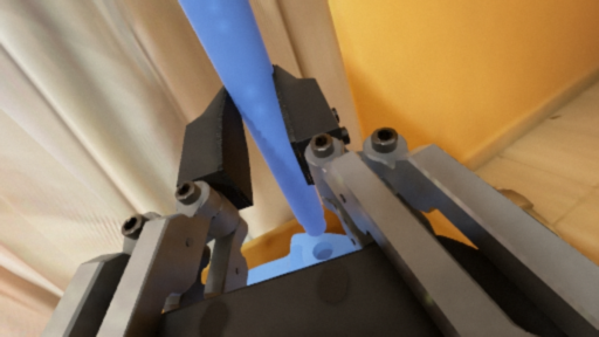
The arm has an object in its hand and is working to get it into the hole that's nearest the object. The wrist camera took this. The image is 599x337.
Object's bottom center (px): x=315, y=226
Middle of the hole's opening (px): x=322, y=250
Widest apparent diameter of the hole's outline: 21 px
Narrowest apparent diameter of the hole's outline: 18 px
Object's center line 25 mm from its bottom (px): x=308, y=211
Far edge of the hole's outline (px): x=319, y=242
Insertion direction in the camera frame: [0.32, 0.76, 0.56]
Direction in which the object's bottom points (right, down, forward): [0.26, 0.64, 0.72]
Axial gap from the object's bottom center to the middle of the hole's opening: 30.9 mm
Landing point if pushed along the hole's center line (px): x=325, y=248
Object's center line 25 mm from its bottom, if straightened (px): x=306, y=206
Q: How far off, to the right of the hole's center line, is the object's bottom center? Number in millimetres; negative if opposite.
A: 2.9
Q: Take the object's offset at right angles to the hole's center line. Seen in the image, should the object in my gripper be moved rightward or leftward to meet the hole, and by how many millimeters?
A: Leftward, 2.9 mm
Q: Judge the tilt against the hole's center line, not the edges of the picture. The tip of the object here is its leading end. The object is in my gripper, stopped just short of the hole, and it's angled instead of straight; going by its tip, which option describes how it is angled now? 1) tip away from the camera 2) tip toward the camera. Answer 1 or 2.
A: 1
